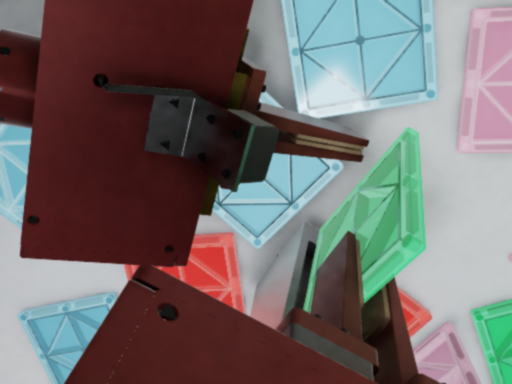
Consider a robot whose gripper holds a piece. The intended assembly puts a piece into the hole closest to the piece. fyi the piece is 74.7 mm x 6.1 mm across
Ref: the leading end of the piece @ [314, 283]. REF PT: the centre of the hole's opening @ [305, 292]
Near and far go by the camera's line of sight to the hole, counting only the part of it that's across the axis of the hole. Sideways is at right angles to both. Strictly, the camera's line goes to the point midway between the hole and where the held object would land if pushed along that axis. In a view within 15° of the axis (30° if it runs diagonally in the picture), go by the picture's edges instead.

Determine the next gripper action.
Tilt the piece's tail end 4.0° to the far side, pivoting on its leading end. Move the piece 5 mm to the far side. Then push it straight in.
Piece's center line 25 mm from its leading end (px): [343, 253]
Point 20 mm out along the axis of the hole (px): [327, 267]
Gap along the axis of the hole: 12 mm
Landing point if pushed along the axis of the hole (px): [301, 297]
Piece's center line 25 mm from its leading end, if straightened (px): [343, 250]
